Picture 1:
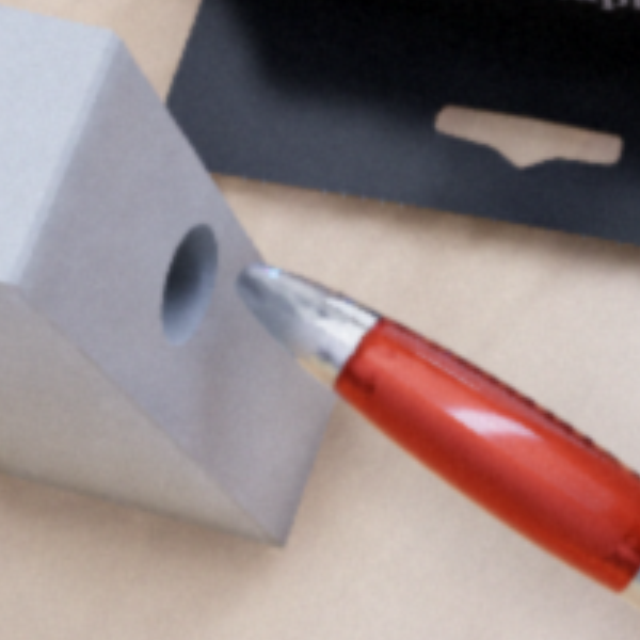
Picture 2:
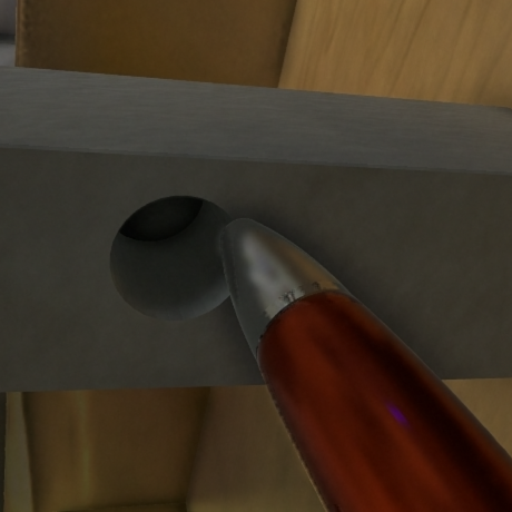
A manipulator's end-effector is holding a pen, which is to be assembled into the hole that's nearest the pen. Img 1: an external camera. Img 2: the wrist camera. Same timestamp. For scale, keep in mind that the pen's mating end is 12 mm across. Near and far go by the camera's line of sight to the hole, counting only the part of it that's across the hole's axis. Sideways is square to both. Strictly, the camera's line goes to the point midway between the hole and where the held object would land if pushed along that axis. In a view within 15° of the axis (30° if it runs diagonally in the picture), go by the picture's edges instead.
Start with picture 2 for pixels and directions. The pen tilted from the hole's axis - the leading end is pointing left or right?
Left
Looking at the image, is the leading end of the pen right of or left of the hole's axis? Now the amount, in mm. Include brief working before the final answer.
Leading end at (237, 232), hole at (178, 259)
Gap along the axis ≈ 3.0 mm
Pushed straight in, it lands at (231, 222)
Its miss has a component of 63.3 px right
Scale that way ≈ 10.23 px/mm
Offset = 63.3 / 10.23 = 6.2 mm
Answer: 6.2 mm right
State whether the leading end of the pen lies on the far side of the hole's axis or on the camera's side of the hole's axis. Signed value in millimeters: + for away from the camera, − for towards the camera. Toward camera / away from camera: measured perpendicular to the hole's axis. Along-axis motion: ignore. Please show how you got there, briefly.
Picture 2: leading end at (237, 232), hole at (178, 259)
Picture 1: leading end at (242, 274), hole at (190, 284)
Let g be the gap along the axis, d the offset away from picture 2's camera, and s the offset to the right in picture 2
s ≈ 6.2 mm
In picture 2 it looks -0.3 mm out along the axis: 0.38 g + 0.92 d - 0.09 s = -0.3
In picture 1 it looks 5.0 mm out along the axis: 0.93 g + 0.09 d + 0.36 s = 5.0
Solving: g = 3.1 mm, d = -1.0 mm
Answer: -1.0
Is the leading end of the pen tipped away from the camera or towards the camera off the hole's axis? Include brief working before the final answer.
Leading end at (237, 232)
20 mm back along its center line: (339, 376)
If it were straight, that would be at (291, 318)
The difference has a component of 84.0 px away from the camera
At about 11.24 px/mm, that's 84.0 / 11.24 = 7.5 mm
Its back end leans asin(7.5 / 20) = 22° that way, so its leading end points towards the camera
Answer: Towards
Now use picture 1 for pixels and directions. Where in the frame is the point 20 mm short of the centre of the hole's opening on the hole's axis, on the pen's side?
(370, 329)
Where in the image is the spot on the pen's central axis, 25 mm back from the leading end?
(434, 404)
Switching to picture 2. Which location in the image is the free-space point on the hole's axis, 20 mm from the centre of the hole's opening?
(215, 350)
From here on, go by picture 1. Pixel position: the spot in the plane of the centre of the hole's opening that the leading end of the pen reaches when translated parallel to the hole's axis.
(215, 267)
